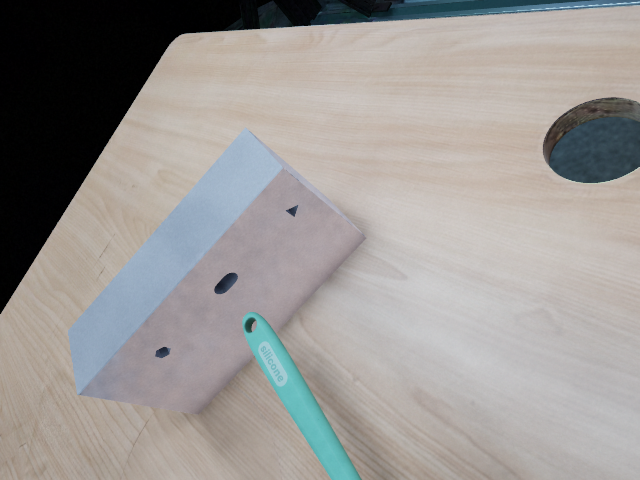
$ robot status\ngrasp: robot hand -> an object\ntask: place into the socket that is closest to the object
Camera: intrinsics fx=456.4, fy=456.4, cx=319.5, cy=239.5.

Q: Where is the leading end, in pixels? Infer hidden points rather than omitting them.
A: [247, 314]
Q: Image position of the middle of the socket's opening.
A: [226, 283]
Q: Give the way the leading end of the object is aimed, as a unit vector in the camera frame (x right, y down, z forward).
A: [-0.52, -0.61, 0.60]
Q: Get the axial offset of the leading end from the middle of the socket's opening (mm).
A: 29 mm
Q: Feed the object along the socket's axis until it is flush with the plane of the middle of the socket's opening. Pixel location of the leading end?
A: [228, 279]
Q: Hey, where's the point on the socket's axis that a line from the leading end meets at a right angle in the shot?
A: [245, 318]
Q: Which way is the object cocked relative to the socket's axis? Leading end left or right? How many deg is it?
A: Left, 1.9°
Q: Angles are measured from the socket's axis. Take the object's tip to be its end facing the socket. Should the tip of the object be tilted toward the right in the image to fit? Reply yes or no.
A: yes
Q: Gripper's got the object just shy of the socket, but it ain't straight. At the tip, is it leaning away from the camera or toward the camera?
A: Toward
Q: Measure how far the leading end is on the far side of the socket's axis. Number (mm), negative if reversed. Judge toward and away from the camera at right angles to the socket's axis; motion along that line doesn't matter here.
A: -2
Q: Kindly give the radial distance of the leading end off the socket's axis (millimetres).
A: 3 mm
